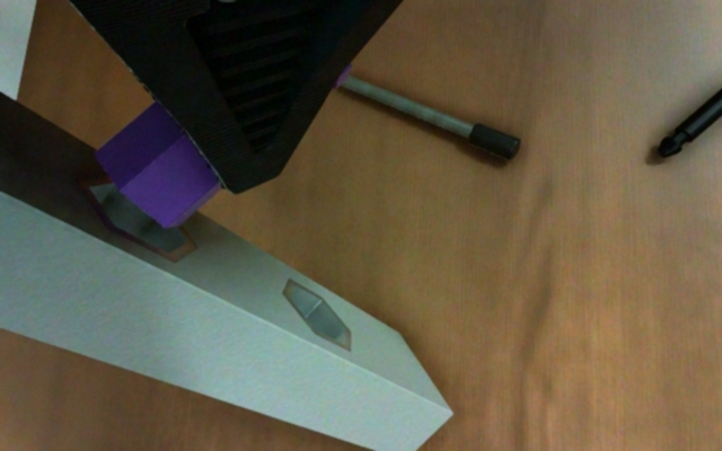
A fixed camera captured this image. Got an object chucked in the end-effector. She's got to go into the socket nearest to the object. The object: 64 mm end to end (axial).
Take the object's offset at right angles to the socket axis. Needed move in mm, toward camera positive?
-4.4 mm

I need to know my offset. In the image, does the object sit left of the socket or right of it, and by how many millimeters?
Left of it, 4.5 mm

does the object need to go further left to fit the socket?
no

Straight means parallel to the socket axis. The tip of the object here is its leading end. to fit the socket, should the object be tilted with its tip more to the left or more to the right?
right

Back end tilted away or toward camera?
away
